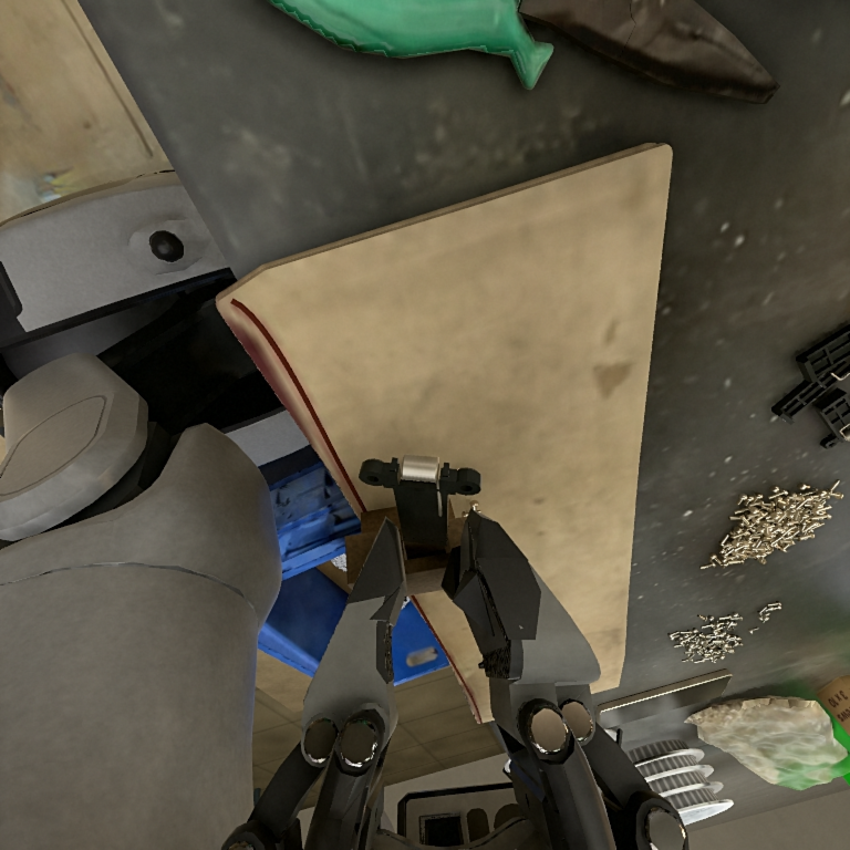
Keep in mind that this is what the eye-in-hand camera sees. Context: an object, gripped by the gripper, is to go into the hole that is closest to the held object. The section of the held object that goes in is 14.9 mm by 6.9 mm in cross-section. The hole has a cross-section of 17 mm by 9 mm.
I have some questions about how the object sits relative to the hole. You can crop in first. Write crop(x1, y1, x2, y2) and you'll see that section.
crop(360, 450, 510, 600)
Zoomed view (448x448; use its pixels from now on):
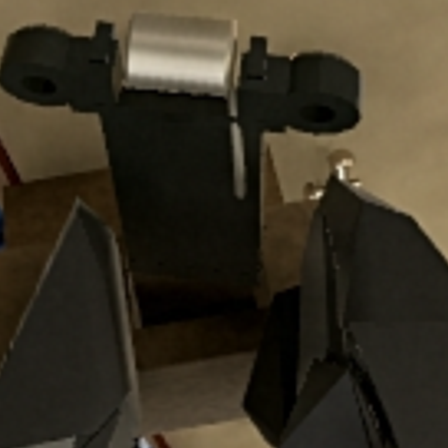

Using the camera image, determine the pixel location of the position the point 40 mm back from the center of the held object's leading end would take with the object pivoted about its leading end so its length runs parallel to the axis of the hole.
[189, 121]

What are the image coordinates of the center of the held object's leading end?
[198, 255]

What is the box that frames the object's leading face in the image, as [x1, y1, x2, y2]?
[131, 221, 265, 292]

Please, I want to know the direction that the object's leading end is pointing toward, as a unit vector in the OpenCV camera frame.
[0.03, 0.61, 0.79]

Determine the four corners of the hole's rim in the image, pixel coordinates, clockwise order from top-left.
[125, 256], [258, 233], [272, 305], [134, 328]

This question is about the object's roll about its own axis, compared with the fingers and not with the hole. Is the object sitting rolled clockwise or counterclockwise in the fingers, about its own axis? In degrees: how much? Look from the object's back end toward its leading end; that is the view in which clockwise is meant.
clockwise, 11.1°

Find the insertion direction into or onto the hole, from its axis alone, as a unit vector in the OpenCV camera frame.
[0.02, 0.53, 0.85]

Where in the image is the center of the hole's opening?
[198, 280]

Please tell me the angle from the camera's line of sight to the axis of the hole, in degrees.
15.6°

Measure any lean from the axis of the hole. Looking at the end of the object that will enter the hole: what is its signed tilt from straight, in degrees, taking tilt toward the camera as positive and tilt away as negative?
5.4°

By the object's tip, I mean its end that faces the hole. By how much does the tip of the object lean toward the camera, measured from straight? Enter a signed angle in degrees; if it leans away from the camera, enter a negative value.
5.4°

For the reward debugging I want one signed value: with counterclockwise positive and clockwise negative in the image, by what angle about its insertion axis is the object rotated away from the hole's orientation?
-16.5°

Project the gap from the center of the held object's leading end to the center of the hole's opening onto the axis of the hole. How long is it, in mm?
10.2 mm

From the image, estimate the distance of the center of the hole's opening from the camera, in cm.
15.5 cm

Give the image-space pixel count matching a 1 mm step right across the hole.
8.0

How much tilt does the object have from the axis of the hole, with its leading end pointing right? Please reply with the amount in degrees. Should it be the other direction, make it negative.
0.2

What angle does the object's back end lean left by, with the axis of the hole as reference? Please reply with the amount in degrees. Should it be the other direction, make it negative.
0.2

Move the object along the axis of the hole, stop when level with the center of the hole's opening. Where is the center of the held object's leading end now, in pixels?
[200, 280]

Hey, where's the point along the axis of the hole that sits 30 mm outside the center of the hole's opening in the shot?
[191, 198]

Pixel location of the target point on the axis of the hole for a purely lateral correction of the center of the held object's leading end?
[196, 256]
